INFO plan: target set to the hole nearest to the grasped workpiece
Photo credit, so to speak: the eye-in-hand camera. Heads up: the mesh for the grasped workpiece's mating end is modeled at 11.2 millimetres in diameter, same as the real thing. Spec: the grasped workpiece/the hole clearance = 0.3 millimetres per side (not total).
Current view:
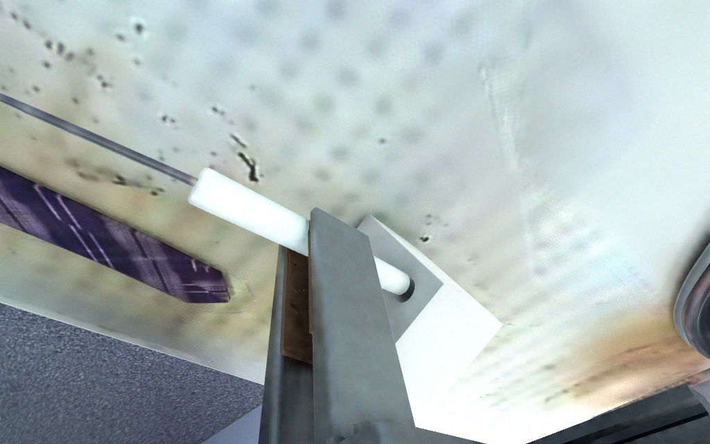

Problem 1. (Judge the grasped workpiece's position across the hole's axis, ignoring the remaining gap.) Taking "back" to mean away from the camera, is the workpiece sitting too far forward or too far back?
too far back

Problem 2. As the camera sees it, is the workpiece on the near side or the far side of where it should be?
the far side

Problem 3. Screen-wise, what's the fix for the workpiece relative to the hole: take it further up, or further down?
Take it further down on the screen.

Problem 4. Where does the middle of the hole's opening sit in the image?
x=404, y=290

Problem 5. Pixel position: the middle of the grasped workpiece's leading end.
x=403, y=284

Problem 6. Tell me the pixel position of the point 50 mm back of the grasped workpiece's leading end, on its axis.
x=311, y=241

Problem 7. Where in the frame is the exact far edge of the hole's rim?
x=396, y=285

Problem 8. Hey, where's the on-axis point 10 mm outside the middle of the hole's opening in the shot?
x=389, y=280

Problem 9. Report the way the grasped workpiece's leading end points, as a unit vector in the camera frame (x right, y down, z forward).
[0.76, 0.42, 0.50]

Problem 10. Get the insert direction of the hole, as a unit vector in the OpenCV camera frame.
[0.72, 0.50, 0.49]

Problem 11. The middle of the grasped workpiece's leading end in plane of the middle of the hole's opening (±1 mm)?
Yes

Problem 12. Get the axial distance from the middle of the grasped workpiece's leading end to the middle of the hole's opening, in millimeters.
0.3 mm

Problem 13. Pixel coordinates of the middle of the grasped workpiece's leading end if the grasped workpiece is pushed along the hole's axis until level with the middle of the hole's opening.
x=403, y=285
